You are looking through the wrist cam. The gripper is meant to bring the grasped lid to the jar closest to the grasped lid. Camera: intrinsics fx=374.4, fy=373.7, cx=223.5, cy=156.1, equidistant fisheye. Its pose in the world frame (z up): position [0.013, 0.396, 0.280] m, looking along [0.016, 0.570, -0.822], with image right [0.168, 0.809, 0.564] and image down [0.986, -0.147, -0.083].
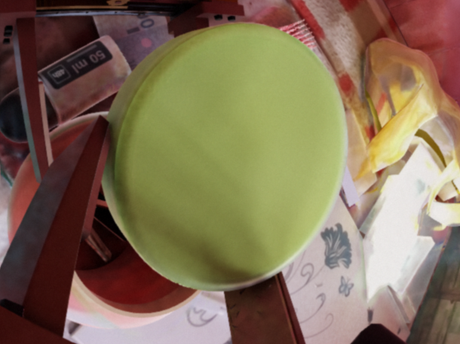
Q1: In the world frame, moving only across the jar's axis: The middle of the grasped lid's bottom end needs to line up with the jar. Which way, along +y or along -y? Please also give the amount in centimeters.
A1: -y, 1.3 cm

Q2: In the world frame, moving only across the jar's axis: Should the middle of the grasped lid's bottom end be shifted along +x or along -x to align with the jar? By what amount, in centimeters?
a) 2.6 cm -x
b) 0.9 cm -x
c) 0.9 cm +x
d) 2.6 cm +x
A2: d

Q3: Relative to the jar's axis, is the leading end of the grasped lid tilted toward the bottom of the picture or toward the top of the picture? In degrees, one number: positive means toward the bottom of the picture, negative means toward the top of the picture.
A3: -16

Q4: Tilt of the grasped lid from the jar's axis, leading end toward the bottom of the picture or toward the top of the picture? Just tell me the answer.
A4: up

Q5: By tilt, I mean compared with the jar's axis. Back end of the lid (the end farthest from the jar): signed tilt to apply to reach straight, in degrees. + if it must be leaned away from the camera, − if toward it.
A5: 3°

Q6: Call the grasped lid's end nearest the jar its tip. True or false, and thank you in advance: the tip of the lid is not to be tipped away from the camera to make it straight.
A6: True

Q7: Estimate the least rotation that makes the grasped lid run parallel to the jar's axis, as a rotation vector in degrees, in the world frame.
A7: [-6, -15, 0]

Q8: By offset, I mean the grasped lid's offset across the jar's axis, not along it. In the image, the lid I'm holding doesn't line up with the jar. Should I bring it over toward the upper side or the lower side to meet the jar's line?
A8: lower

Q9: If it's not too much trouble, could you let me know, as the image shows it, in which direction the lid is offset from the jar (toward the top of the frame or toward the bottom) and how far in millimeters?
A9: Toward the top of the frame, 28 mm

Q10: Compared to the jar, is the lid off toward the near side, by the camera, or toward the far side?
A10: Toward the far side, 6 mm.

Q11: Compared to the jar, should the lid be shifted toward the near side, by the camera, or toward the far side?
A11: Toward the near side, 6 mm.
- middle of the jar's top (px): (151, 230)
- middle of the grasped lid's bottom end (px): (227, 156)
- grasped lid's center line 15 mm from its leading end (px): (252, 165)
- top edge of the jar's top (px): (154, 138)
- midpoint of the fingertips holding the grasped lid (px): (177, 223)
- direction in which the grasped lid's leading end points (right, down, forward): [-0.50, -0.19, 0.85]
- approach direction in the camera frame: [-0.56, 0.08, 0.82]
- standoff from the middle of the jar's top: 4.6 cm
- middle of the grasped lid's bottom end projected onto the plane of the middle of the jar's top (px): (166, 165)
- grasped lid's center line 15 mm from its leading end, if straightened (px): (255, 151)
